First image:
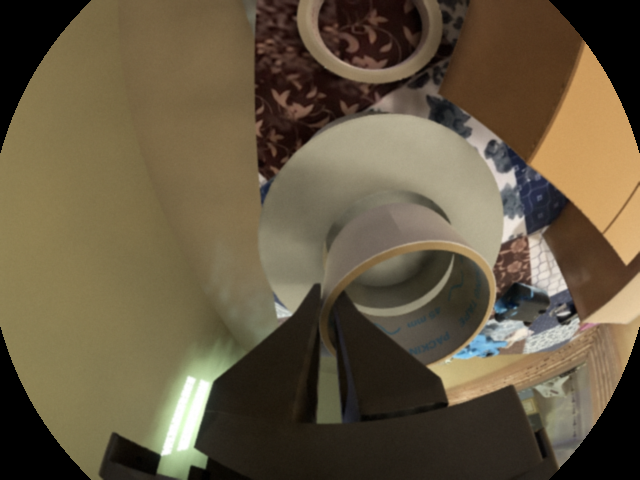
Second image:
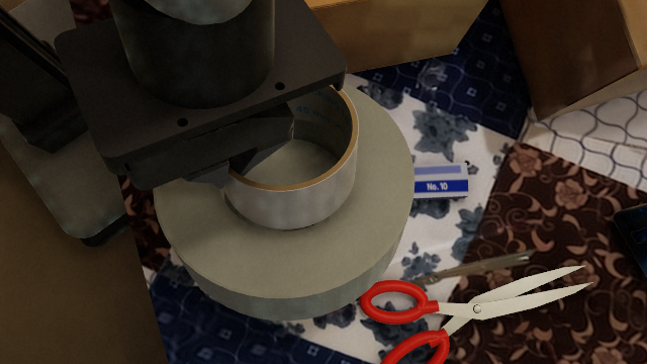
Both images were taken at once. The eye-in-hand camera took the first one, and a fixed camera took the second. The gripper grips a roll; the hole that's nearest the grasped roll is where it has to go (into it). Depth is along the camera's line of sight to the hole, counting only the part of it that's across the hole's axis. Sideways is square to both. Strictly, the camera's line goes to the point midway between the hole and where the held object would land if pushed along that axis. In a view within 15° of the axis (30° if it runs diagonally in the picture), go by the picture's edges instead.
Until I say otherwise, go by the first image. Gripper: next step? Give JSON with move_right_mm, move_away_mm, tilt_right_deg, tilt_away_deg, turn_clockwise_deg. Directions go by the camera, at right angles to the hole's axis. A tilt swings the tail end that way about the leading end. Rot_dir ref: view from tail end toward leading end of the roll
{"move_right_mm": 0.4, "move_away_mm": -4.2, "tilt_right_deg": 0, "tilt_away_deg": 1, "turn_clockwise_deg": 0}
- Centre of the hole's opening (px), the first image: (391, 258)
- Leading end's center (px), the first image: (395, 270)
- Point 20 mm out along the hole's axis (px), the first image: (398, 277)
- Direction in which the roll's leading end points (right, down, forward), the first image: [0.09, -0.43, 0.90]
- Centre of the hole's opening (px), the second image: (284, 170)
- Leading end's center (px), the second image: (288, 168)
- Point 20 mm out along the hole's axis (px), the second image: (282, 154)
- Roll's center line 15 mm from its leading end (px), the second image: (287, 155)
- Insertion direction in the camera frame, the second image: [0.00, 0.49, 0.87]
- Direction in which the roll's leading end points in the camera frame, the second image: [0.01, 0.50, 0.86]
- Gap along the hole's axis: 8 mm
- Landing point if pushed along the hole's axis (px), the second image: (289, 174)
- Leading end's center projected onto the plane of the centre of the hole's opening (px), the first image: (393, 263)
